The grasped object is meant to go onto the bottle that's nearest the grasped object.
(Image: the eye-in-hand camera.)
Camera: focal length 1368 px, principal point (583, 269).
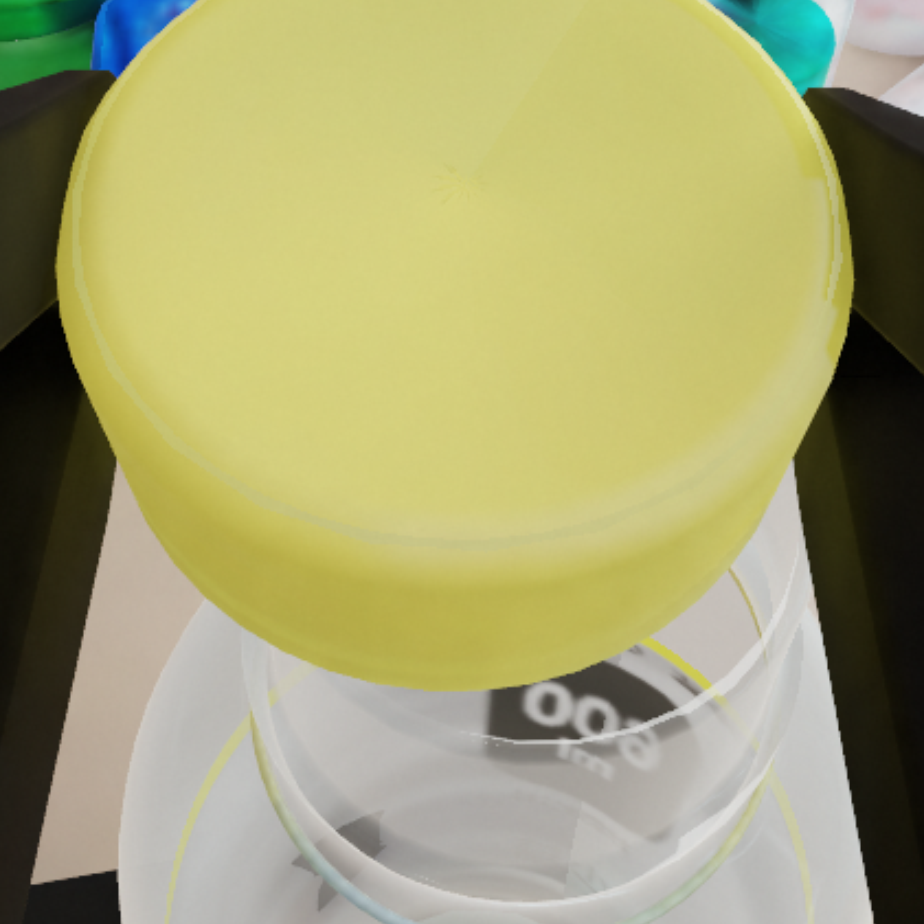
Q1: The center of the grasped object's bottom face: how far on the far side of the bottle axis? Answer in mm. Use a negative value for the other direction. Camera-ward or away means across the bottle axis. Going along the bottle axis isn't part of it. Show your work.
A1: Leading end at (462, 360), bottle at (539, 482)
Gap along the axis ≈ 7.4 mm
Pushed straight on, it lands at (461, 427)
Its miss has a component of 52.0 px further from the camera
Scale that way ≈ 12.89 px/mm
Offset = 52.0 / 12.89 = 4.0 mm
Answer: +4.0
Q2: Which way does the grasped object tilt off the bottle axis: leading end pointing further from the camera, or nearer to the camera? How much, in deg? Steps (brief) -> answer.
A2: Leading end at (462, 360)
10 mm back along its center line: (464, 273)
If it were straight, that would be at (463, 254)
The difference has a component of 17.5 px nearer to the camera
At about 13.36 px/mm, that's 17.5 / 13.36 = 1.3 mm
Its rear end leans asin(1.3 / 10) = 7° that way, so its leading end points further from the camera
Answer: Further, 7°
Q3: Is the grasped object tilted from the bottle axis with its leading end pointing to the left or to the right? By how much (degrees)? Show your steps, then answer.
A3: Leading end at (462, 360)
10 mm back along its center line: (464, 273)
If it were straight, that would be at (463, 254)
The difference has a component of 2.8 px to the right
At about 17.73 px/mm, that's 2.8 / 17.73 = 0.2 mm
Its rear end leans asin(0.2 / 10) = 1° that way, so its leading end points to the left
Answer: Left, 1°
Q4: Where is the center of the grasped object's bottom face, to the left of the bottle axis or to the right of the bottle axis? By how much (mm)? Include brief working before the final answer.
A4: Leading end at (462, 360), bottle at (539, 482)
Gap along the axis ≈ 7.4 mm
Pushed straight on, it lands at (461, 427)
Its miss has a component of 80.8 px to the left
Scale that way ≈ 15.26 px/mm
Offset = 80.8 / 15.26 = 5.3 mm
Answer: Left, 5.3 mm
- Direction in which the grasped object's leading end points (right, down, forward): [-0.09, 0.55, 0.83]
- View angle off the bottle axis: 32°
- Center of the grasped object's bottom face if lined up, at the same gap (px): (545, 417)
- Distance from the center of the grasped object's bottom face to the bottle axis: 6.7 mm
